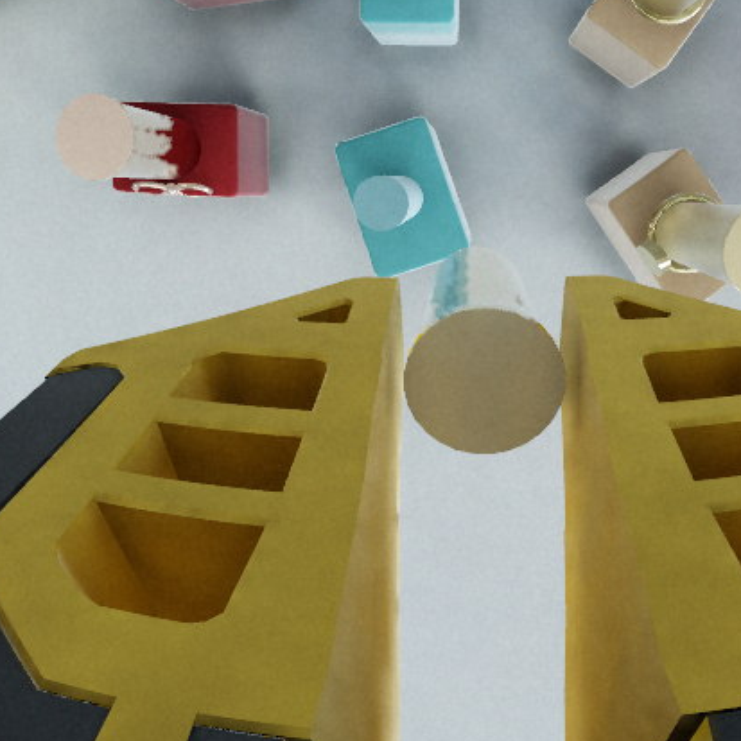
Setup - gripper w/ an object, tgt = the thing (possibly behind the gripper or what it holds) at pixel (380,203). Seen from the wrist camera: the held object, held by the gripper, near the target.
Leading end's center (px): x=476, y=288
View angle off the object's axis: 11.6°
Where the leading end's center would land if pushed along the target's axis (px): x=476, y=274

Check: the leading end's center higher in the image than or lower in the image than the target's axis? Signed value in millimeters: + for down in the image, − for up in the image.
12

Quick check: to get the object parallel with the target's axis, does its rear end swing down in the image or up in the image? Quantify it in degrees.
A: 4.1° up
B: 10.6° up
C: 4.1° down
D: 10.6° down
A
